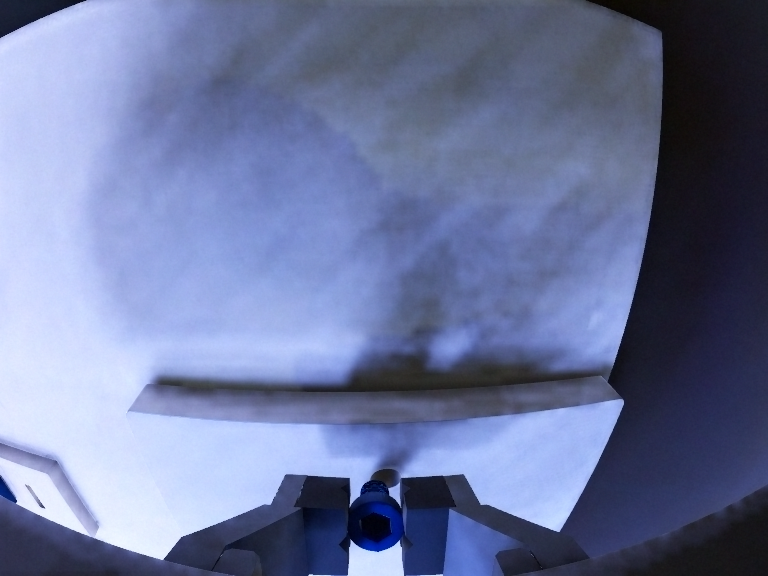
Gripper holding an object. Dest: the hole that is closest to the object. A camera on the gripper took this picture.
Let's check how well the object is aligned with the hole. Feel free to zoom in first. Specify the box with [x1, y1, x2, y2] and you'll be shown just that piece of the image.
[310, 396, 490, 576]
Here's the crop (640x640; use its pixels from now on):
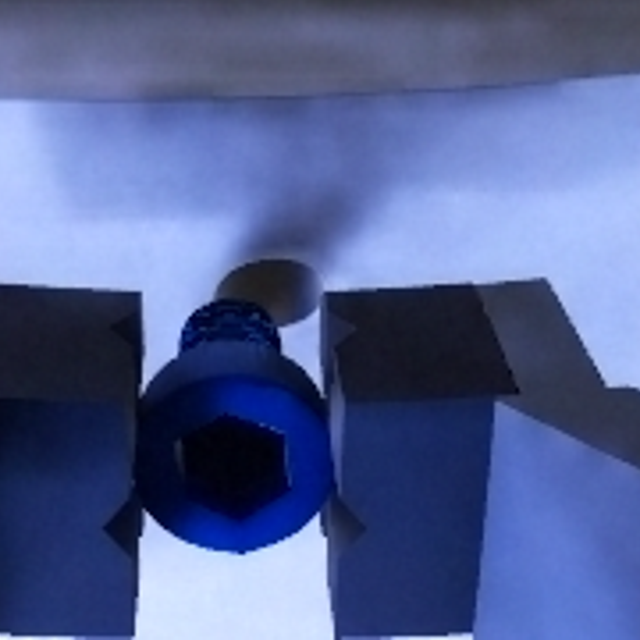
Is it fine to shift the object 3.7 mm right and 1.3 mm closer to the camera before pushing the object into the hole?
No. Swing the object's back end 35 degrees farther from the camera, pivoting on its leading end. Then make that move, and push it straight in.
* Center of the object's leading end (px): (229, 342)
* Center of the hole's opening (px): (270, 295)
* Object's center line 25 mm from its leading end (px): (232, 450)
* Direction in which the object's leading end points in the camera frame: [-0.03, 0.24, 0.97]
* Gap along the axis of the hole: 3.5 mm
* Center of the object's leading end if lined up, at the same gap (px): (274, 328)
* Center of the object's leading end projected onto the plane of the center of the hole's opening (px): (226, 310)
